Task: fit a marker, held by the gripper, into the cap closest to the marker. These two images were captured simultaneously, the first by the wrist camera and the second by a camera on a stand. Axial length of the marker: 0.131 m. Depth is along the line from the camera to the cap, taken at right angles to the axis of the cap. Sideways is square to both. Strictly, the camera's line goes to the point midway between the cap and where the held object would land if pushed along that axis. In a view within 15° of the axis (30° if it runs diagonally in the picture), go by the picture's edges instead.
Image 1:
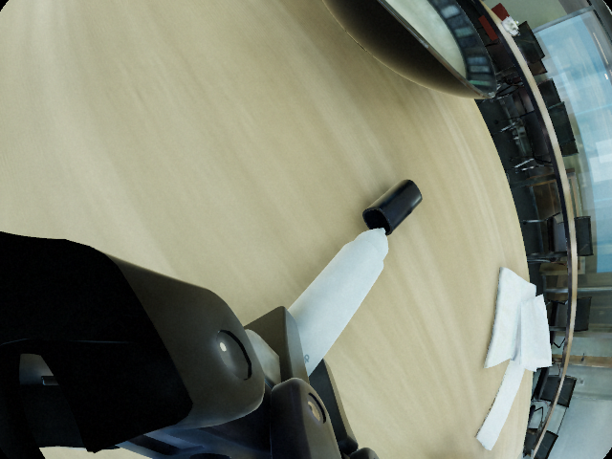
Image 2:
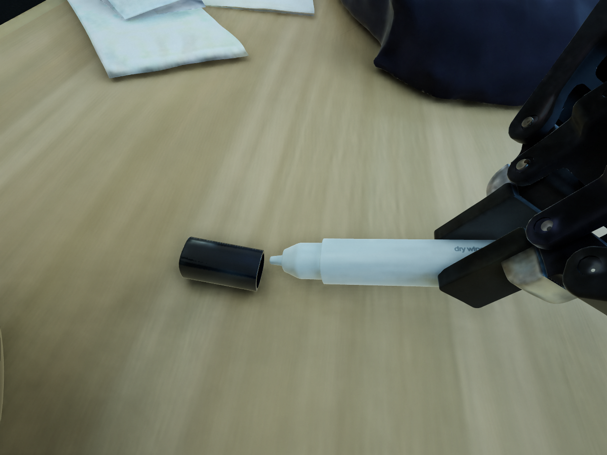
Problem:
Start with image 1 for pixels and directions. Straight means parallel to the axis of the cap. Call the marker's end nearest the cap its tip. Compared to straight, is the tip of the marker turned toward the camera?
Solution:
No

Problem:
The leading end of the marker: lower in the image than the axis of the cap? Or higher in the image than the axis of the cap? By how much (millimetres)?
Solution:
lower, 4.9 mm

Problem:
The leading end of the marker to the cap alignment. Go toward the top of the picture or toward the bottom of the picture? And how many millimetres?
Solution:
up, 4.9 mm

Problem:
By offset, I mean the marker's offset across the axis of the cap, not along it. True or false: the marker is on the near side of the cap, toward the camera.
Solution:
True
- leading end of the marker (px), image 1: [382, 229]
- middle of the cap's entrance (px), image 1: [376, 222]
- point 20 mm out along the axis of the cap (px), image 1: [353, 243]
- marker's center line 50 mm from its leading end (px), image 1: [334, 295]
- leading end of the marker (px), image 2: [269, 260]
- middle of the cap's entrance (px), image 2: [260, 270]
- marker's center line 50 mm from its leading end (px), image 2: [381, 262]
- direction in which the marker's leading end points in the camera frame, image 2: [-0.97, 0.00, 0.23]
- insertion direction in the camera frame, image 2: [-0.98, -0.18, 0.03]
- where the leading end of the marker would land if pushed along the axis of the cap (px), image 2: [262, 258]
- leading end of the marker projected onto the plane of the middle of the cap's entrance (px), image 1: [386, 226]

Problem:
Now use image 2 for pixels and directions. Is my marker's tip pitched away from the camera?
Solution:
Yes.

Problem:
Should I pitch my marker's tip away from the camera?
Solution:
No.

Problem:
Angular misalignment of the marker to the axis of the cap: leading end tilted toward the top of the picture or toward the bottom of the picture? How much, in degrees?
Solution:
down, 9 degrees

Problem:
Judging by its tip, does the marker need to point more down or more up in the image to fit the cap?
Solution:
up
